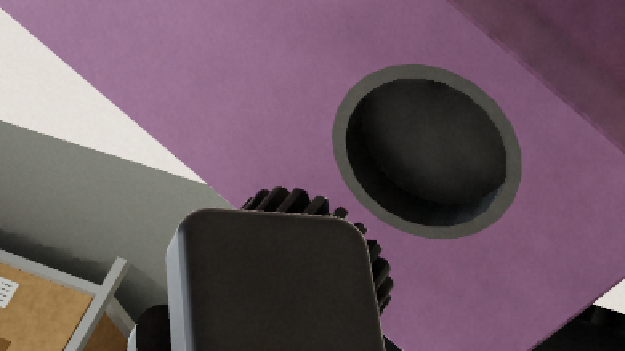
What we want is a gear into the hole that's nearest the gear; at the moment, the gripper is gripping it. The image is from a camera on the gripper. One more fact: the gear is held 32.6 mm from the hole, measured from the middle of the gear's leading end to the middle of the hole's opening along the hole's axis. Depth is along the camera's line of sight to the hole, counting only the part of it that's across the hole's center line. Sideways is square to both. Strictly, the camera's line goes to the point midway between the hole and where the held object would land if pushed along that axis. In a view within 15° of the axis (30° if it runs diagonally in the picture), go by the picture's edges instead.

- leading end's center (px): (316, 253)
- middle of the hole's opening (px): (424, 154)
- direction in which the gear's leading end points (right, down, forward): [0.50, -0.61, 0.62]

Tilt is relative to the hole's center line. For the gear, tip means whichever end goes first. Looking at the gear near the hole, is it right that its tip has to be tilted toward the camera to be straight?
No

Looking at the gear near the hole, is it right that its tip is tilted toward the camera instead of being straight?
Yes

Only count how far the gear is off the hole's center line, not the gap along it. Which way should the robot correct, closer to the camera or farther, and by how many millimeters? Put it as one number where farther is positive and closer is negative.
+1 mm

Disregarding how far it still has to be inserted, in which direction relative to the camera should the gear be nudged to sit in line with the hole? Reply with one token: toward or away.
away
